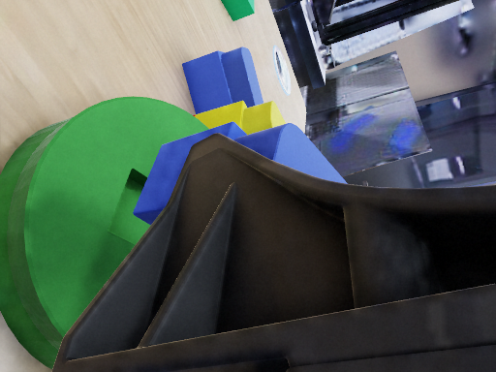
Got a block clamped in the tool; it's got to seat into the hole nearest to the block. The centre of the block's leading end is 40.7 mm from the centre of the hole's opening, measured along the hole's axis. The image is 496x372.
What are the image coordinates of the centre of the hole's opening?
(172, 227)
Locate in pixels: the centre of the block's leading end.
(204, 216)
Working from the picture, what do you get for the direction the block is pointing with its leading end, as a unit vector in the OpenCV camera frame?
[-0.76, 0.14, 0.63]
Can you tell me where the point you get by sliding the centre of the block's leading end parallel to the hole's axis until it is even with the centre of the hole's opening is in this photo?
(147, 230)
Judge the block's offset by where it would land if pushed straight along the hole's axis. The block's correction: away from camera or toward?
Away from the camera.
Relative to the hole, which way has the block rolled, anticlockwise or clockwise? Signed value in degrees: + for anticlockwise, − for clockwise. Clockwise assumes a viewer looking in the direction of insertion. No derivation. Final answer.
-1
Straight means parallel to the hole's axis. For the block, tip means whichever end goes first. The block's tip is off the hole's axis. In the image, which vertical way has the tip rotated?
Up
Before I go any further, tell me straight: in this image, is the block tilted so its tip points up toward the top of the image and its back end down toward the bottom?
Yes
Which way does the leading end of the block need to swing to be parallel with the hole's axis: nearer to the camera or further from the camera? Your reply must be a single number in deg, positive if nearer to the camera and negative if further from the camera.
1
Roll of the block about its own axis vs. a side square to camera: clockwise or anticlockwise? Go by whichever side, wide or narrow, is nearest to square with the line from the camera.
Clockwise
